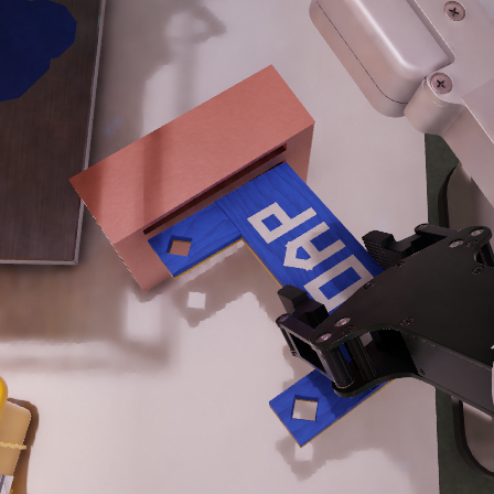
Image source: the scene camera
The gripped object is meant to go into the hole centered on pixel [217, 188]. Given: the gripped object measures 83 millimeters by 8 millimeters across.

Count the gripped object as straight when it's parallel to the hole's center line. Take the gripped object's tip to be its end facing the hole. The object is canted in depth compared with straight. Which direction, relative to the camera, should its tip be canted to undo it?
Toward the camera

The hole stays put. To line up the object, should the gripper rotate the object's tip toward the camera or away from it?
Rotate the tip 13° toward the camera.

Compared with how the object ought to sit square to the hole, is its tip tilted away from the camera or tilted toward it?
Away from the camera

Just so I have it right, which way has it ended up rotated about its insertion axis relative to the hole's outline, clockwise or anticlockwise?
Clockwise

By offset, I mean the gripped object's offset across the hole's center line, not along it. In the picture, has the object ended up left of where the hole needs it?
Yes

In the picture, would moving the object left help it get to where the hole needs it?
No

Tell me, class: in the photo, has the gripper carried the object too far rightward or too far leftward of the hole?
It has carried it too far leftward.

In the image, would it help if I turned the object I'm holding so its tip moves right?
Yes

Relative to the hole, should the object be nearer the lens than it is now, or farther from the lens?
Nearer
